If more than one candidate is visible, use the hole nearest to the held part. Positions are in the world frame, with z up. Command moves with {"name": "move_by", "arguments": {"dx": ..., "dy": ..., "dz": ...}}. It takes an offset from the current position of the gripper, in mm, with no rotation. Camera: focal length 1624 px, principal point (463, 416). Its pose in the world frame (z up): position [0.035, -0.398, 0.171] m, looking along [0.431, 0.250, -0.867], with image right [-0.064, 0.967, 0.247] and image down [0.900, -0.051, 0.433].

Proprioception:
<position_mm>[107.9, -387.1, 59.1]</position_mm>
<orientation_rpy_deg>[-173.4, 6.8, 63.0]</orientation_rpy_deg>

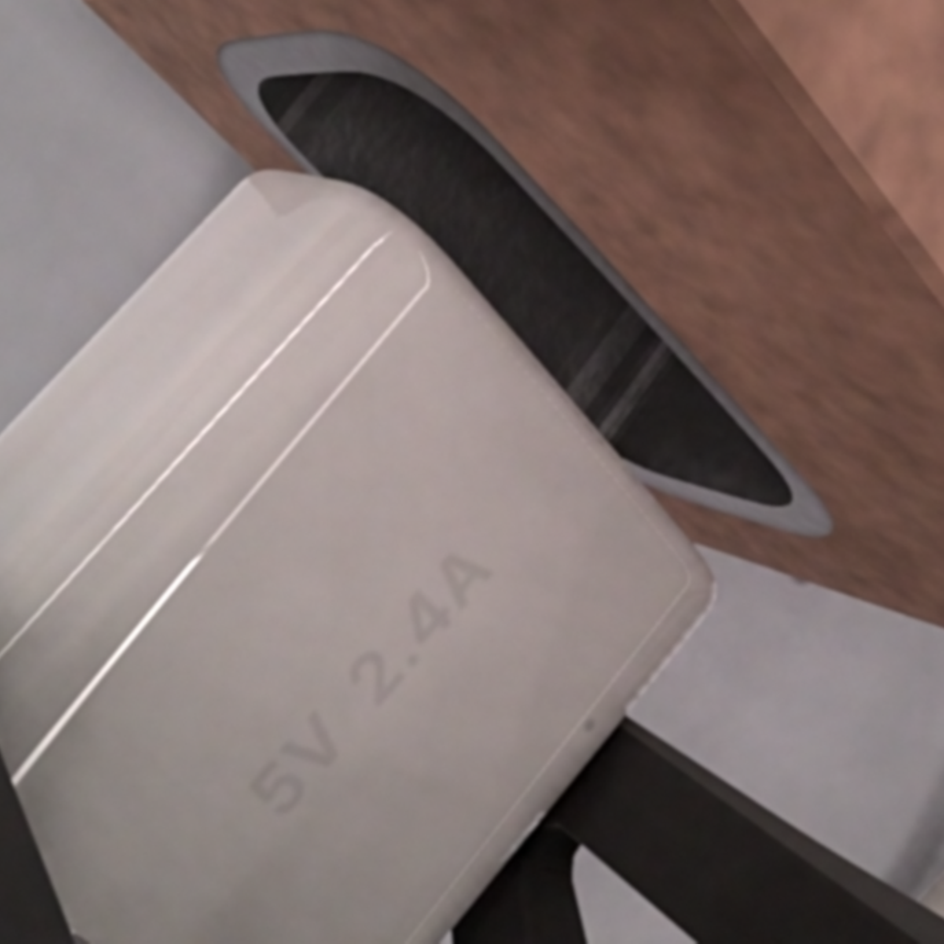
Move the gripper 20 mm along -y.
{"name": "move_by", "arguments": {"dx": 0.0, "dy": -20.0, "dz": 0.0}}
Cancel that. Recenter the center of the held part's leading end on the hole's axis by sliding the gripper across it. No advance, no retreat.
{"name": "move_by", "arguments": {"dx": -1.8, "dy": -1.6, "dz": 0.3}}
